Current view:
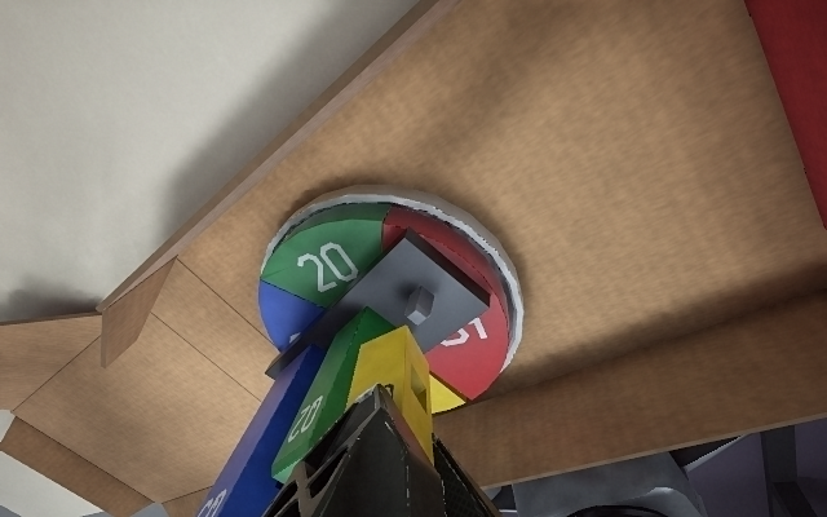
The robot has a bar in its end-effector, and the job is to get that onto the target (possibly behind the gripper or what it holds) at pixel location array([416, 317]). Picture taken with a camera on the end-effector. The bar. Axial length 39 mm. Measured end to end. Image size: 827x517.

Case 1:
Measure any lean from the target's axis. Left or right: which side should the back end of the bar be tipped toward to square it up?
Left
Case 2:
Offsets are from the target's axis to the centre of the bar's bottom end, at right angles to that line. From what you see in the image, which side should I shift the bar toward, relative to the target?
The right
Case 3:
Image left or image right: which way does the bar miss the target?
Image left
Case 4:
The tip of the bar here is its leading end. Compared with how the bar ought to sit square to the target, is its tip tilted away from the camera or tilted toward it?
Away from the camera
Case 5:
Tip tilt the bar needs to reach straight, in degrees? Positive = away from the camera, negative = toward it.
-15°
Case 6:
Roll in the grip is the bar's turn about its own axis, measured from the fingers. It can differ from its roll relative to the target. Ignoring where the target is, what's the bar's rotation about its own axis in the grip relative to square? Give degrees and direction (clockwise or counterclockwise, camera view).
13° clockwise
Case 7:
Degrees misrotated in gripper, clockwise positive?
+13°
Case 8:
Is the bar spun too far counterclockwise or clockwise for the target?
Clockwise
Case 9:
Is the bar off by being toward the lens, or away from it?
Toward the lens, 6.6 mm.
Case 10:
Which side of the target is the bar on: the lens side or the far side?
the lens side
